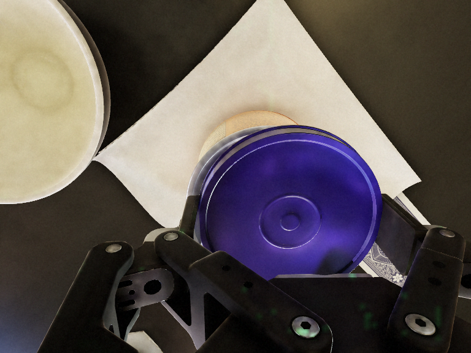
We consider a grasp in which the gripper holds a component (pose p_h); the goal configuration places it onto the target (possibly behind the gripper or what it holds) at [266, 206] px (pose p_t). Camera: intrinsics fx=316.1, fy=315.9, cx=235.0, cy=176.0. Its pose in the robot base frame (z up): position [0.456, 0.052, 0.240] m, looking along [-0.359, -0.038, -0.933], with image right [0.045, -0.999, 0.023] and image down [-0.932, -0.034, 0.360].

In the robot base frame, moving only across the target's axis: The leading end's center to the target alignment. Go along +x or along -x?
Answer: -x
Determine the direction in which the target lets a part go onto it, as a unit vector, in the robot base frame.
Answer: [0.00, 0.00, -1.00]
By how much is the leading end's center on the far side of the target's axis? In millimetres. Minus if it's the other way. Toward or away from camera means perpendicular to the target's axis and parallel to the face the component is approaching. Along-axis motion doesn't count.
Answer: -0.5
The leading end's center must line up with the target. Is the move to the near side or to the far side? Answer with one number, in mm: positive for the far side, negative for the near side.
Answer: 0.5
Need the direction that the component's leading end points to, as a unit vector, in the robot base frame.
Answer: [0.00, 0.01, -1.00]
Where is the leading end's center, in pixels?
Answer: [286, 211]
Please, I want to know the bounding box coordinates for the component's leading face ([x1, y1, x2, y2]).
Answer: [198, 124, 373, 282]
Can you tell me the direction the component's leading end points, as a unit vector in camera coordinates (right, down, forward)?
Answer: [-0.03, -0.36, 0.93]
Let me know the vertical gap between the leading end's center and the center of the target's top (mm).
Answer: 12.5 mm
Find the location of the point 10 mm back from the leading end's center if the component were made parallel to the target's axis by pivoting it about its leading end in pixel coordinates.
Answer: [289, 221]
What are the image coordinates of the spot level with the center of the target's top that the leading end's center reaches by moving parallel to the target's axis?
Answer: [282, 200]
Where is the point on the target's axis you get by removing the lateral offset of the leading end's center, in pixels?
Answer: [269, 217]
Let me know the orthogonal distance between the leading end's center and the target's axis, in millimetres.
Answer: 8.8 mm
